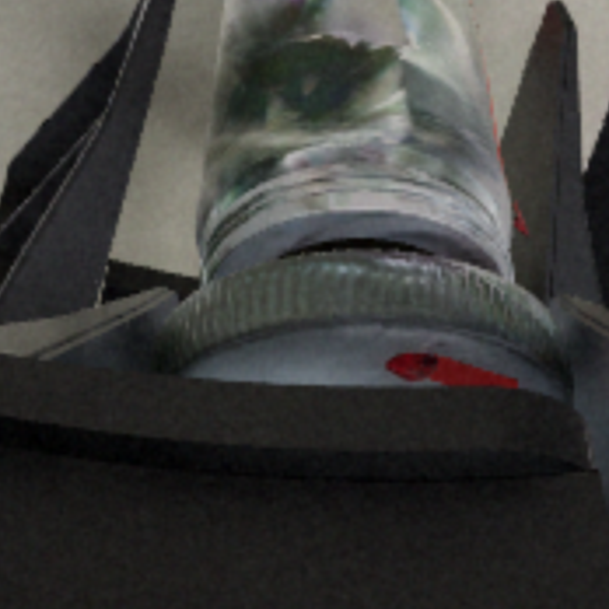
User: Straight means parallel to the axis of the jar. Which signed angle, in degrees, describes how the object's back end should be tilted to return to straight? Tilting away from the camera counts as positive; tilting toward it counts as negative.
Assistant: -1.8°

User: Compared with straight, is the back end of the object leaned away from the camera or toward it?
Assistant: Away from the camera

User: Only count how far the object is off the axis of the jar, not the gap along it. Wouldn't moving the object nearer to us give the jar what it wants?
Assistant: No

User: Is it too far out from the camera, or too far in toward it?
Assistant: Too far in toward the camera, 9.5 mm.
